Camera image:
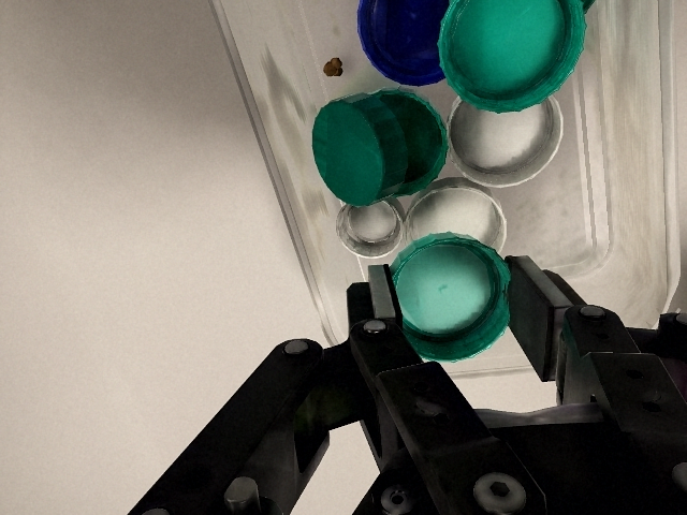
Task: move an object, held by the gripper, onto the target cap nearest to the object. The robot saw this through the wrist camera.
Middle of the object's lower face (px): (442, 289)
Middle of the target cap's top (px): (454, 233)
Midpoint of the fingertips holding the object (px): (444, 290)
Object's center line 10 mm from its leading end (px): (449, 300)
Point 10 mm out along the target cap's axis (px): (454, 244)
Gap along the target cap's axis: 39.7 mm
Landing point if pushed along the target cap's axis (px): (444, 238)
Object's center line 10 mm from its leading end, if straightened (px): (442, 305)
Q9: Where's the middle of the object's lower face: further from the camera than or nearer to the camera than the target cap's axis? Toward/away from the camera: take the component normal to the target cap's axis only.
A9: Further
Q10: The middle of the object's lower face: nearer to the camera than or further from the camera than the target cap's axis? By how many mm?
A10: Further, 2.0 mm
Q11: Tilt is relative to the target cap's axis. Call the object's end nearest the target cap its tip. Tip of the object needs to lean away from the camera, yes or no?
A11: No
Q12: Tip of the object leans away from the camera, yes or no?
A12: Yes
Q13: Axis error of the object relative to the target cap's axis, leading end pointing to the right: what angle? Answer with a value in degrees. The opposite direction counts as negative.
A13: -12
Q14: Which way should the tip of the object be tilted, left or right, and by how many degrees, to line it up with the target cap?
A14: Right, 12 degrees
